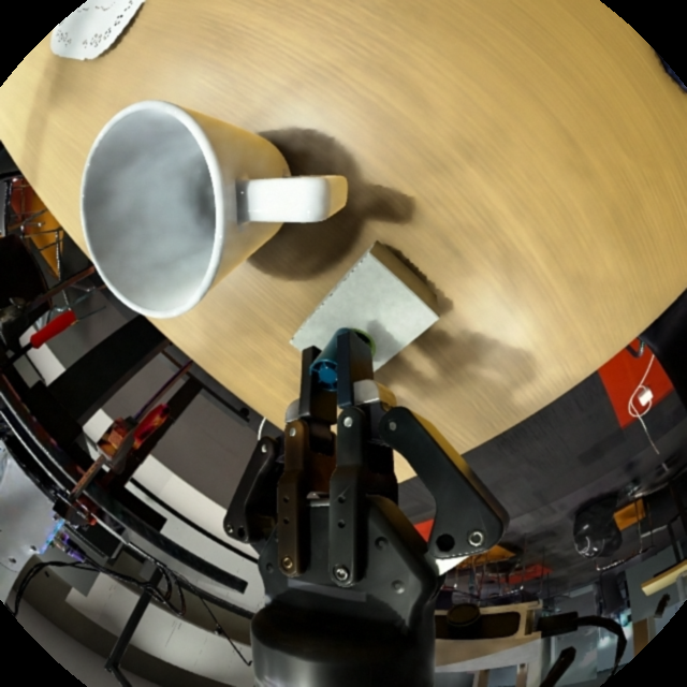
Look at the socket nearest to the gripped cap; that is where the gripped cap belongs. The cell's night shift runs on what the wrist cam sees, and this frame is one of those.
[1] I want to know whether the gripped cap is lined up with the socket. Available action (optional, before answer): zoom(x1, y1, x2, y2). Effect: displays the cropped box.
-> zoom(290, 270, 400, 380)
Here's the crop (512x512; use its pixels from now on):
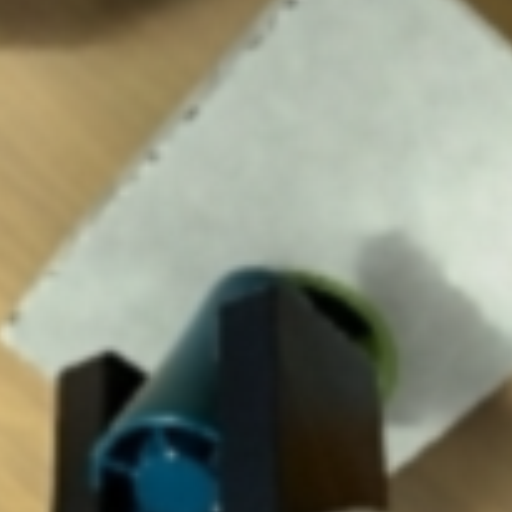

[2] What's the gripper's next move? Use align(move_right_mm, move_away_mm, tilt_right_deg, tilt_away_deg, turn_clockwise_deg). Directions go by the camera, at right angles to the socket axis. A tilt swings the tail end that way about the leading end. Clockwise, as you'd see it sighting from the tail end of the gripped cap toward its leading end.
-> align(6.4, 5.2, 1, 0, 0)

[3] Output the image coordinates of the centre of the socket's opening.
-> (300, 358)

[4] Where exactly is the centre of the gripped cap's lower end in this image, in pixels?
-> (260, 316)

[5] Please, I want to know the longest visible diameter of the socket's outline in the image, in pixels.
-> 168

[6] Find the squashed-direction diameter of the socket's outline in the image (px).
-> 139

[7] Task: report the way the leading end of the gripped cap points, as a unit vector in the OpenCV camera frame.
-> [0.24, -0.51, 0.82]

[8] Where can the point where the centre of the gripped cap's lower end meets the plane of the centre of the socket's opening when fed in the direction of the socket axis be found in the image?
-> (264, 306)

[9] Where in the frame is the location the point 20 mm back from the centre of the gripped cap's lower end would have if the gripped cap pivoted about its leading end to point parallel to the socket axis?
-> (220, 411)
